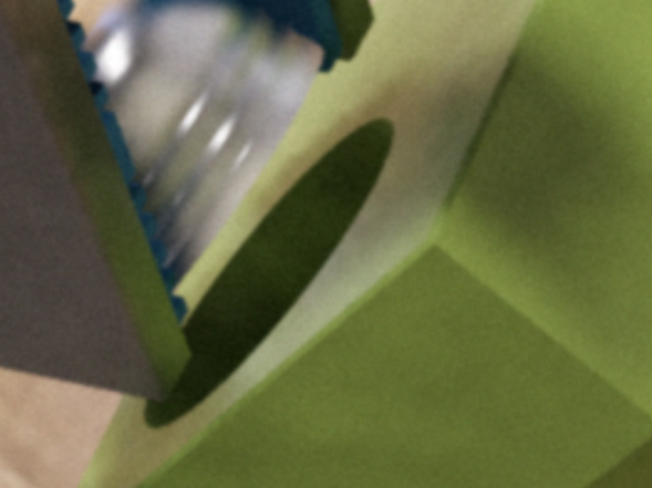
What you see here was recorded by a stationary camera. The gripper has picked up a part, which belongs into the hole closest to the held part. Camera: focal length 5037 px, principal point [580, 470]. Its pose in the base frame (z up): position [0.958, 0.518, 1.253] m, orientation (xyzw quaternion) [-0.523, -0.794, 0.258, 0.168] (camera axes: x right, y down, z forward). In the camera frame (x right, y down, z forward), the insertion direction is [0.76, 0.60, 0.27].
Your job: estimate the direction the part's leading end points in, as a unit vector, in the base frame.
[-0.02, 0.87, -0.50]
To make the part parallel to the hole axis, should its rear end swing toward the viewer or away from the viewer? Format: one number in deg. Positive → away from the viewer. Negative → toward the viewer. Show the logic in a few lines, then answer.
If it were straight, the part would be seen about 79° from end-on
It's seen about 83° from end-on
Its rear end leans 83 - 79 = 4° away from the viewer, so its leading end points toward the viewer
=> -4
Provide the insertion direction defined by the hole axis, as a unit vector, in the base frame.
[0.00, 0.82, -0.57]
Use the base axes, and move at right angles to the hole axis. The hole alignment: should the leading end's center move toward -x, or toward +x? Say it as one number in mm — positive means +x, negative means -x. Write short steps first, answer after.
Move toward the bottom of the picture ≈ 3.5 mm, along [0.83, -0.32, -0.46]
Move away from the viewer ≈ 1.8 mm, along [-0.55, -0.47, -0.68]
x: 3.5 × 0.83 + 1.8 × -0.55 = 1.9 mm
=> 1.9
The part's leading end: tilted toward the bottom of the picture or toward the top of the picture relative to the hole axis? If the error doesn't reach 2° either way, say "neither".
Up
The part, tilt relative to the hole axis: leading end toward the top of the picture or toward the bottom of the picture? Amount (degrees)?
Up, 3°
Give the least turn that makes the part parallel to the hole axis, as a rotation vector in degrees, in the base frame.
[-5, -1, -1]
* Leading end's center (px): [222, 190]
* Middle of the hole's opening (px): [267, 272]
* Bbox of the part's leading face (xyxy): [122, 47, 323, 334]
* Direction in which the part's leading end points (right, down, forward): [0.80, 0.56, 0.21]
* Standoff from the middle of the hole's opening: 8.9 mm
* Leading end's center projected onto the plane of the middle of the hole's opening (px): [293, 246]
